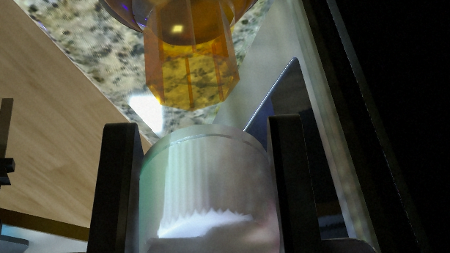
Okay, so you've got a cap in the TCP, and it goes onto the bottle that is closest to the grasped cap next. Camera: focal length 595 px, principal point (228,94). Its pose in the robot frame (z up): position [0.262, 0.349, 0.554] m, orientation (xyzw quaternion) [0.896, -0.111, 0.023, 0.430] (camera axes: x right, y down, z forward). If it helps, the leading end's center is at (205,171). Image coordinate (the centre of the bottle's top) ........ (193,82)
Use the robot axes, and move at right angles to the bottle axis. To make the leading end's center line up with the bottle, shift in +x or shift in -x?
-x

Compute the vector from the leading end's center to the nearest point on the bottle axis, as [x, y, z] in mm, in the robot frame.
[-0.8, -5.8, 0.0]

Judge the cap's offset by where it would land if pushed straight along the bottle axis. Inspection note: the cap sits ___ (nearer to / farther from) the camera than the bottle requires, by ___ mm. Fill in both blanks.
Nearer to, 5.8 mm

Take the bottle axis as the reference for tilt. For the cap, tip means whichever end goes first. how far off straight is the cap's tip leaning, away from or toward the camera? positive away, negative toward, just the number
+10°

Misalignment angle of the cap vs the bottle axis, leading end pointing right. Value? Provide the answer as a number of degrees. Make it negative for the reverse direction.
1

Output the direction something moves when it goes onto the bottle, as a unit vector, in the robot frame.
[0.00, 0.00, -1.00]

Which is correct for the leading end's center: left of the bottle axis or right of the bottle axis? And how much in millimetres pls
left, 0.1 mm

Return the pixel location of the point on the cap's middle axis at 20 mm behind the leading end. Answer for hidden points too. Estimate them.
(212,243)

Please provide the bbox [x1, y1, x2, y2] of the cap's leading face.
[139, 123, 268, 213]

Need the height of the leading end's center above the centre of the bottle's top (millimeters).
32.7 mm

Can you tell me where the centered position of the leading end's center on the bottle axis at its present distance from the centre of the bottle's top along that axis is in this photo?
(206,184)

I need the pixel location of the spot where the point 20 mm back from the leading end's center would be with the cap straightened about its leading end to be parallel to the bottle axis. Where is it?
(215,251)

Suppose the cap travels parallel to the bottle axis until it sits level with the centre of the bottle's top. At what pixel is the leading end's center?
(191,68)
